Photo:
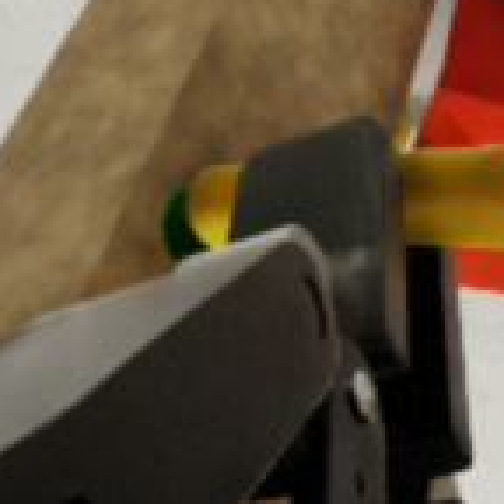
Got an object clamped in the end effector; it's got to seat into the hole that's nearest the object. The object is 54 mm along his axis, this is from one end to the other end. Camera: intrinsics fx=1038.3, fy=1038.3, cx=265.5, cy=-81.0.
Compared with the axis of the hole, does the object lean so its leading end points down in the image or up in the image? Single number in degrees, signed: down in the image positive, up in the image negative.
0

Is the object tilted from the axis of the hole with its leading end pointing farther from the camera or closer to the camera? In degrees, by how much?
farther, 1 deg
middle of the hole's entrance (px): (196, 234)
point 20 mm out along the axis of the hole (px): (304, 230)
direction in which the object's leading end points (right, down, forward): [-0.79, 0.19, 0.58]
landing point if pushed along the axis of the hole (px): (202, 211)
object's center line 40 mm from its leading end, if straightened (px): (438, 200)
